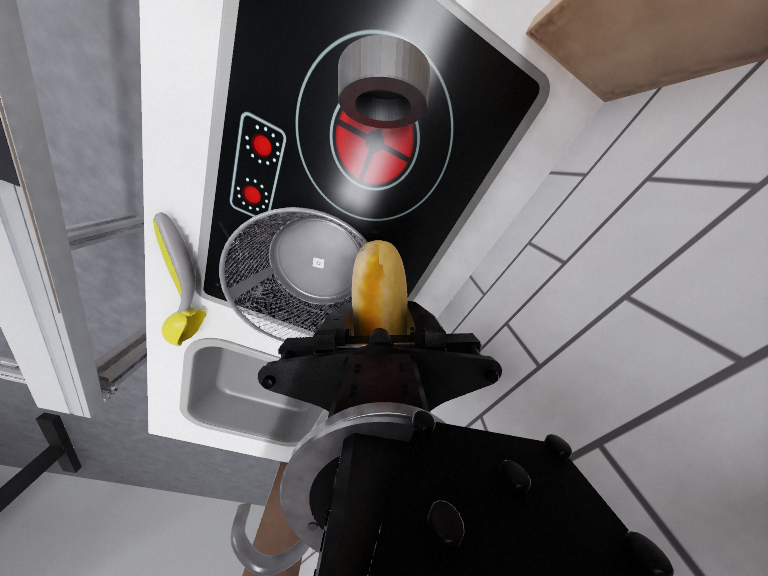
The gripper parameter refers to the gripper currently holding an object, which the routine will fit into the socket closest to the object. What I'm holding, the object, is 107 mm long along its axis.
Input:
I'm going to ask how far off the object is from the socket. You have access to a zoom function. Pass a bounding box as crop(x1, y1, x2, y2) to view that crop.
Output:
crop(210, 0, 640, 430)
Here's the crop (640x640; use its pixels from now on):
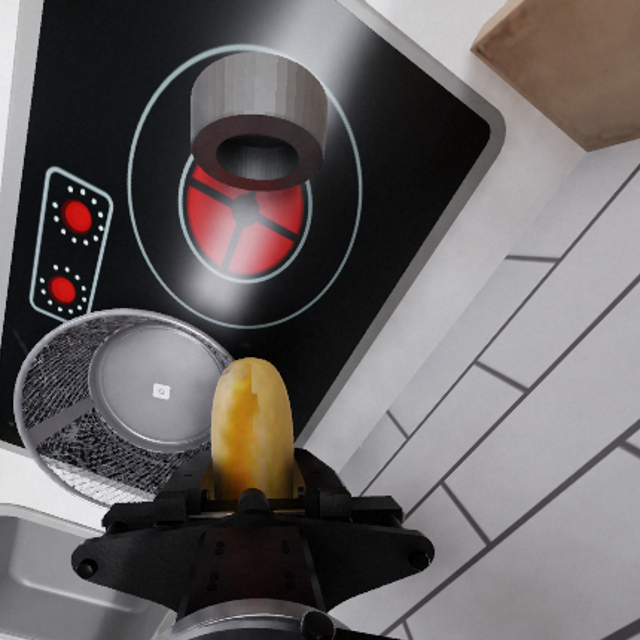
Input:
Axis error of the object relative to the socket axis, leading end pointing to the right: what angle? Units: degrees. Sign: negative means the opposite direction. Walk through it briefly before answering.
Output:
Leading end at x=249, y=357
50 mm back along its center line: x=253, y=470
If it were straight, that would be at x=244, y=470
The difference has a component of 8.7 px to the right
At about 2.21 px/mm, that's 8.7 / 2.21 = 3.9 mm
Its tail end leans asin(3.9 / 50) = 4° that way, so its leading end points to the left
=> -4
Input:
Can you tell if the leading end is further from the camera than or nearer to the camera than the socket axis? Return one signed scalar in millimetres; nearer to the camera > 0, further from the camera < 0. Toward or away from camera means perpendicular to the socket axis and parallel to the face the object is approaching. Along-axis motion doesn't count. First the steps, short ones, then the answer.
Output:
Leading end at x=249, y=357, socket at x=257, y=160
Gap along the axis ≈ 68.4 mm
Pushed straight in, it lands at x=257, y=172
Its miss has a component of 12.1 px further from the camera
Scale that way ≈ 1.53 px/mm
Offset = 12.1 / 1.53 = 7.9 mm
=> -7.9
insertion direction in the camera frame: [0.05, -0.98, -0.21]
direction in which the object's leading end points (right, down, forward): [-0.03, -0.98, -0.21]
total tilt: 5 degrees
